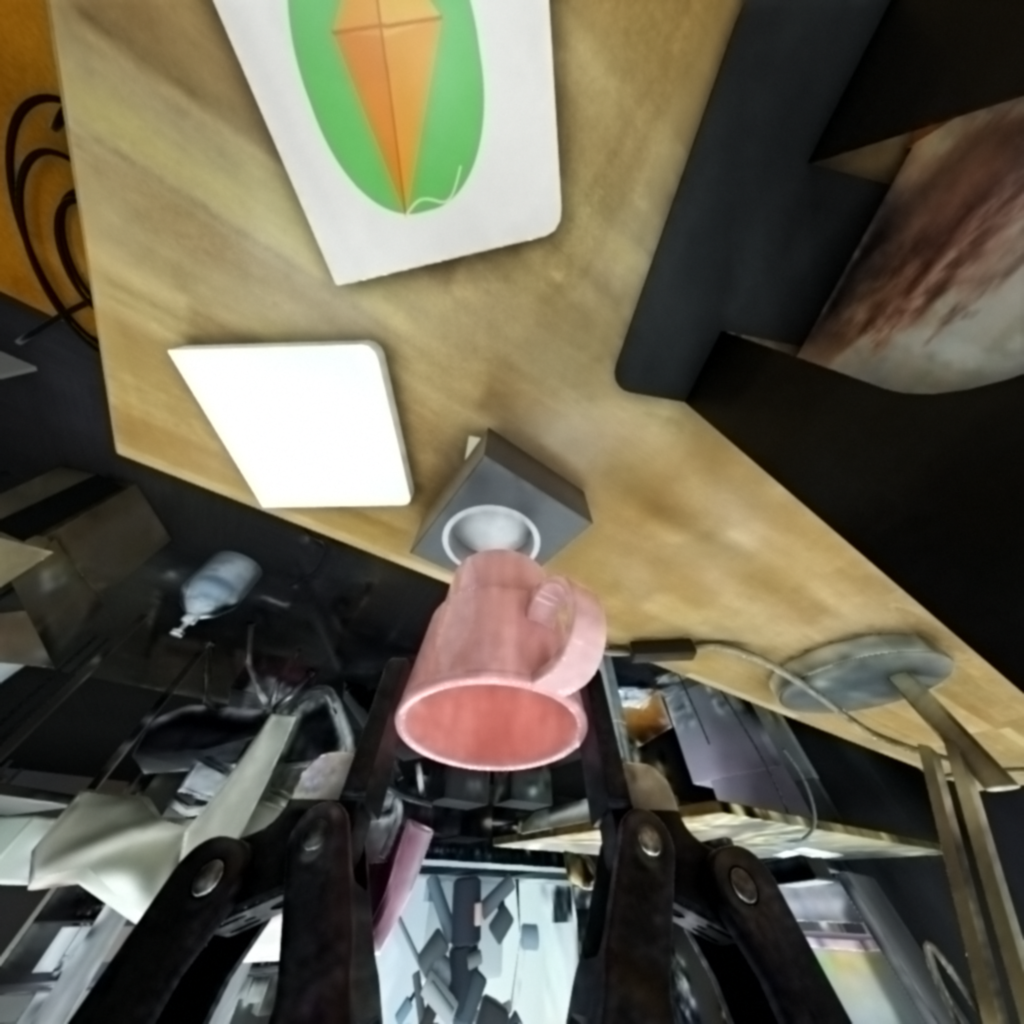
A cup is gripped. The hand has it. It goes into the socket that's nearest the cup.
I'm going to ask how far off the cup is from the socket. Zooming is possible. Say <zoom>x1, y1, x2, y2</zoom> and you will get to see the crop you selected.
<zoom>370, 410, 770, 810</zoom>
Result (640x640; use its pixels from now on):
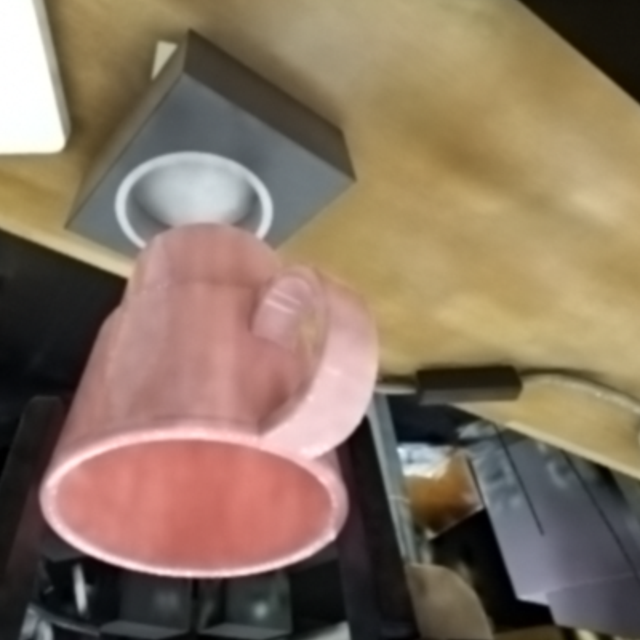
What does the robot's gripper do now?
Swing the cup's rear end 6° away from the camera, pivoting on its leading end. Shift the cup 6.4 mm left and 6.7 mm away from the camera. Then guide it straight in.
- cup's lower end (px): [208, 278]
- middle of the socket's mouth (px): [194, 213]
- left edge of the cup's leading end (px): [132, 273]
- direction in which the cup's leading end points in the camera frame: [0.01, -0.54, 0.84]
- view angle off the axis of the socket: 45°
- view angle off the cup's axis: 46°
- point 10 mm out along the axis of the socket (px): [192, 233]
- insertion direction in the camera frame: [0.01, -0.63, 0.78]
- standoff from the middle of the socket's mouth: 34.9 mm
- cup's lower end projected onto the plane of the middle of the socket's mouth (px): [212, 202]
